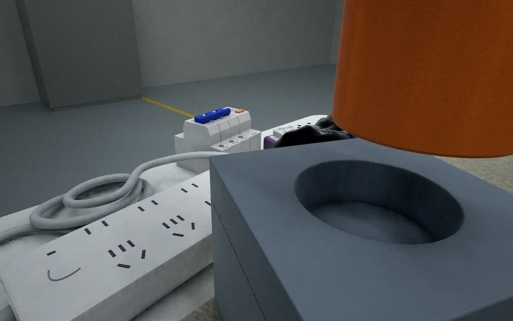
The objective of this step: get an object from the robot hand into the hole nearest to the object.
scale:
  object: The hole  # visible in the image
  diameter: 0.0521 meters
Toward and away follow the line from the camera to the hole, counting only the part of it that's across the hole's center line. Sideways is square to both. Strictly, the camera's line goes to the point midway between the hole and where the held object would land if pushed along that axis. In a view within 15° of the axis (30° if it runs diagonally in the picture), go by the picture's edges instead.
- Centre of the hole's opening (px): (373, 192)
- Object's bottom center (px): (419, 124)
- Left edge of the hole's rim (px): (298, 175)
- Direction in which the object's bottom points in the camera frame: [-0.02, 0.92, 0.40]
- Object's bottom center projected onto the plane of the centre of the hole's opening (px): (399, 206)
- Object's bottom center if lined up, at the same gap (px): (389, 115)

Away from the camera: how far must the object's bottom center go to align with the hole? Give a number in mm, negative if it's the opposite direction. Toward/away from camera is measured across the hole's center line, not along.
5

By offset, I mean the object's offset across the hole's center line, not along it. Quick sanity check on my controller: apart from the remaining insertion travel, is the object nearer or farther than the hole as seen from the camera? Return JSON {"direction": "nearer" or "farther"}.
{"direction": "nearer"}

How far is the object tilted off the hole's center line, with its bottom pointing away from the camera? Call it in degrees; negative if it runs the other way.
-1
